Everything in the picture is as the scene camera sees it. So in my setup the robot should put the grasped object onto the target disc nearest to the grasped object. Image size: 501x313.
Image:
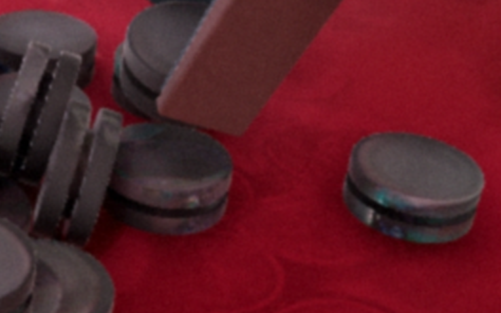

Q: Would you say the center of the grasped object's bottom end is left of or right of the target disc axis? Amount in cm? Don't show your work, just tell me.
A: Right, 0.2 cm

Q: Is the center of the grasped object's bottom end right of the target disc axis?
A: Yes

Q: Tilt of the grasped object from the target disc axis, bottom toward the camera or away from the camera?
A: Away

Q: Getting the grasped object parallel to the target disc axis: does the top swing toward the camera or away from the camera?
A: Away

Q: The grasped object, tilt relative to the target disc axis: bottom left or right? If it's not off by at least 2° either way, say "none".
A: Left

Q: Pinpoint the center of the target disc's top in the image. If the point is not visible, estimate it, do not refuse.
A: [167, 155]

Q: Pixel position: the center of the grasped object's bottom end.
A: [187, 83]

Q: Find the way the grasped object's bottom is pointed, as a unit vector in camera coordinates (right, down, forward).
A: [-0.09, 0.75, 0.65]

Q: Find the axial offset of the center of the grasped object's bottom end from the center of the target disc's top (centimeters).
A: 2.1 cm

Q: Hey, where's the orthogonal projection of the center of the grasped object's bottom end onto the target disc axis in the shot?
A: [177, 82]

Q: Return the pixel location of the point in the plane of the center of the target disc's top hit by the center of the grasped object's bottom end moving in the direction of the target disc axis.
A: [176, 156]
